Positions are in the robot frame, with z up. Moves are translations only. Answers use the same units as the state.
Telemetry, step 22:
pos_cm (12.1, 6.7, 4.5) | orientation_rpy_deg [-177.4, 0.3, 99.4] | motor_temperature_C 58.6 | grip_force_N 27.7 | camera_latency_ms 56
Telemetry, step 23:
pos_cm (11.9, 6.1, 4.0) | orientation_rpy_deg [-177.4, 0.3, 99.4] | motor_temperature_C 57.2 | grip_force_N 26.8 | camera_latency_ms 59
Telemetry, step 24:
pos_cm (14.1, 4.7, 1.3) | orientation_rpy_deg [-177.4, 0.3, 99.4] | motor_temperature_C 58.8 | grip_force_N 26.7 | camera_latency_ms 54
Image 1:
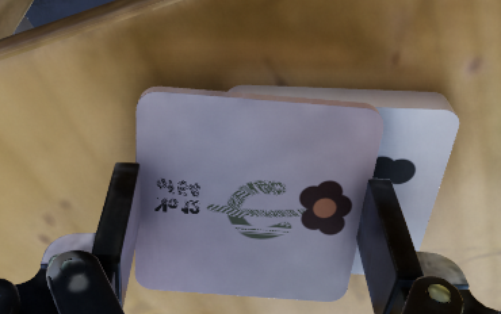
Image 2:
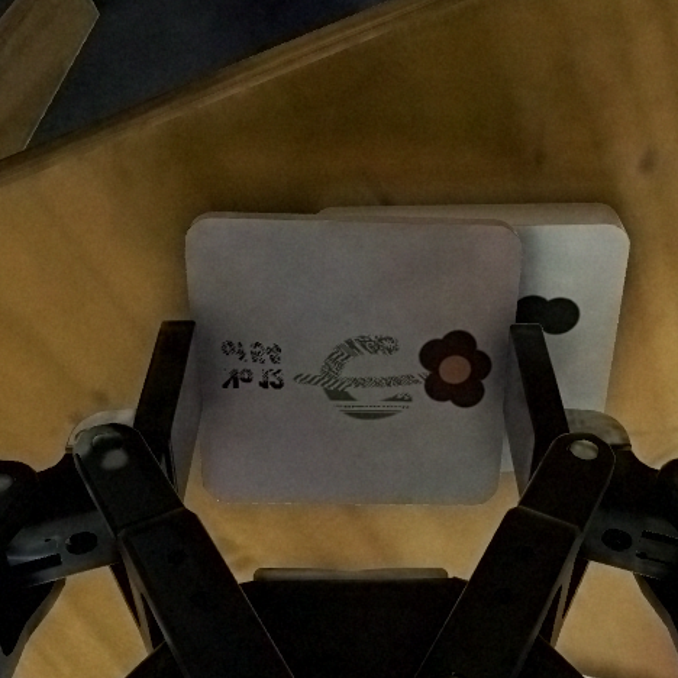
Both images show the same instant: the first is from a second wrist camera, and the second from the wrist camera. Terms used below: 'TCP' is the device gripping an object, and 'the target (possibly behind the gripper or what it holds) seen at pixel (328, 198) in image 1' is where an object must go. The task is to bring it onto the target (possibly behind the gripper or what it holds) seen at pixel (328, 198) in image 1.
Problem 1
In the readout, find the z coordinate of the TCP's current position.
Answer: 1.3
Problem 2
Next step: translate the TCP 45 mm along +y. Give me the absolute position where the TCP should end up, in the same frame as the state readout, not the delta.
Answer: (14.1, 9.2, 1.3)
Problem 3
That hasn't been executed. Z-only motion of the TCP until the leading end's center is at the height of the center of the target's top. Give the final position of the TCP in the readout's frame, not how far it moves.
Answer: (14.1, 4.7, 0.5)
